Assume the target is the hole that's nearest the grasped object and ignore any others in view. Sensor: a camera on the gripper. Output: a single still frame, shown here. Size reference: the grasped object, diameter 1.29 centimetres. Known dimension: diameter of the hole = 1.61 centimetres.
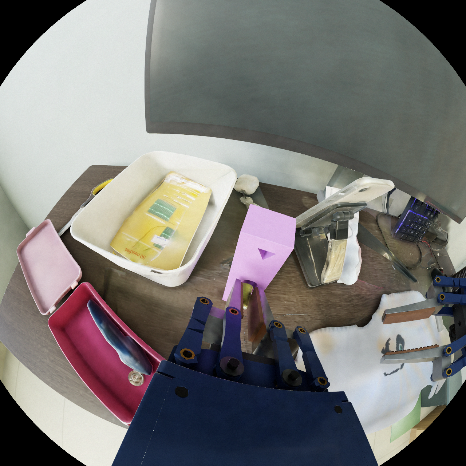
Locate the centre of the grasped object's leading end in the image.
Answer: (246,285)
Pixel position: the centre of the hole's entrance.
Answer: (249,284)
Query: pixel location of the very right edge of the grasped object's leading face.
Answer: (253,286)
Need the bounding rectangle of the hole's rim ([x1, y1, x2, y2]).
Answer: [241, 280, 258, 288]
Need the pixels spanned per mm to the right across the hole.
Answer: 1.0
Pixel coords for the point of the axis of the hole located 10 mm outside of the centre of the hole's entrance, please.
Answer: (247,293)
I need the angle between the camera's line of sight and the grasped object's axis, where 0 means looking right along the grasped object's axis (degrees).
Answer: 70°
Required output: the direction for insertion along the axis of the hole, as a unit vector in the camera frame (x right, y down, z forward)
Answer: [0.28, -0.72, 0.64]
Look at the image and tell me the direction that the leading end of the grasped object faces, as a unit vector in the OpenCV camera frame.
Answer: [0.28, -0.79, 0.55]
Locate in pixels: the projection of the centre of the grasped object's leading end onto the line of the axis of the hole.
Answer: (249,286)
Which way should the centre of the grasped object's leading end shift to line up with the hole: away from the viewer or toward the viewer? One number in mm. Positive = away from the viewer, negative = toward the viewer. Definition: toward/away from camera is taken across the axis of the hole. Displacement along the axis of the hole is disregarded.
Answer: 0
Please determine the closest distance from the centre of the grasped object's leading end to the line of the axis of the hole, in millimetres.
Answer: 3 mm
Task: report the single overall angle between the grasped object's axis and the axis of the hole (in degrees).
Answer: 7°
